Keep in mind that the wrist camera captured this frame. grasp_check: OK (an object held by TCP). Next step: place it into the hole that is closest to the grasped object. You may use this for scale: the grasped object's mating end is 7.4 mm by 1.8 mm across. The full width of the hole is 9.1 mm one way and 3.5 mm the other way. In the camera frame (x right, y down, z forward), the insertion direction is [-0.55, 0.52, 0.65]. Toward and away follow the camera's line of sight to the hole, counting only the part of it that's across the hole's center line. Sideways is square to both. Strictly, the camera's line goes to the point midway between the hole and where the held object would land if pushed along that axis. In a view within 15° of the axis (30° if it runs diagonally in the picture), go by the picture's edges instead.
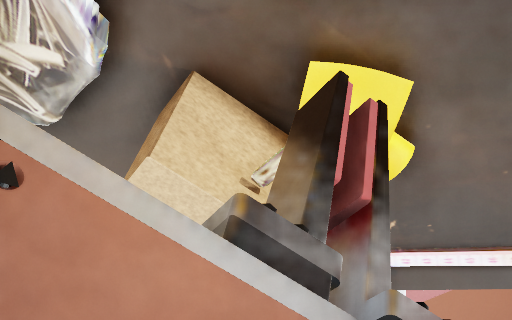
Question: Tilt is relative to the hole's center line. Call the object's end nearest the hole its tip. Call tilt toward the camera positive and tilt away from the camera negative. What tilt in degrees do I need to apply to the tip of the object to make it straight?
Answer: +4°
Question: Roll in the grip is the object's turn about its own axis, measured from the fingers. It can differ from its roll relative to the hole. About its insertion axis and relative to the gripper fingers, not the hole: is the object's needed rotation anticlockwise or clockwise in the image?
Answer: anticlockwise
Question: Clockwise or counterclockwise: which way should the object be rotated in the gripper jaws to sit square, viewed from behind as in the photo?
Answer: Counterclockwise
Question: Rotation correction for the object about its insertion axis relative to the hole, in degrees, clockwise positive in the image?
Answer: -13
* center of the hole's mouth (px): (249, 185)
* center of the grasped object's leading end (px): (255, 182)
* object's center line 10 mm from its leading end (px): (270, 170)
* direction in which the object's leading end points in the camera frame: [-0.53, 0.46, 0.71]
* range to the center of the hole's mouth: 21.2 cm
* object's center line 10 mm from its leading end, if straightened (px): (271, 168)
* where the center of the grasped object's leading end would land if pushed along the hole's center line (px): (251, 186)
